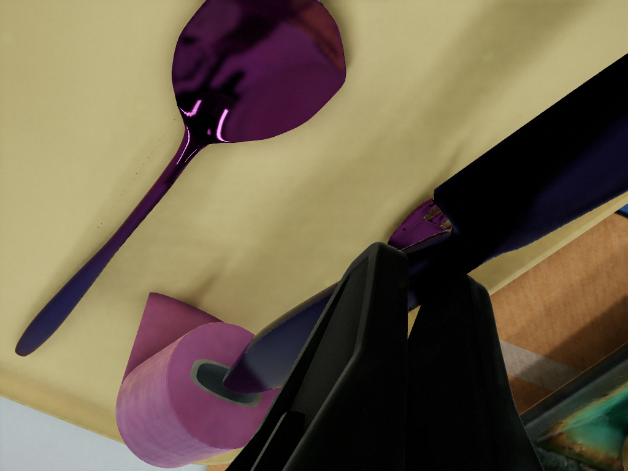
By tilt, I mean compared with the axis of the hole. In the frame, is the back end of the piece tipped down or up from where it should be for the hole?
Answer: up
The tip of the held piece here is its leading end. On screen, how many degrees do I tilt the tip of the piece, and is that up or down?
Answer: 3°, up
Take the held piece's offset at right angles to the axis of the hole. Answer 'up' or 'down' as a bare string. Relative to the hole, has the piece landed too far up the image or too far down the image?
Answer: down
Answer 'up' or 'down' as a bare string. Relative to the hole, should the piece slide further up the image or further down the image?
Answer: up
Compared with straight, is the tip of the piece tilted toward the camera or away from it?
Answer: The tip is tilted 4° away from the camera.
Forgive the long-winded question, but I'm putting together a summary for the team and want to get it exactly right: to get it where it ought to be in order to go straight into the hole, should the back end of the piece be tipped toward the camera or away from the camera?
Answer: Away
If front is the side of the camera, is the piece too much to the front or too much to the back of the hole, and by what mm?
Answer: Too much to the front, 3 mm.
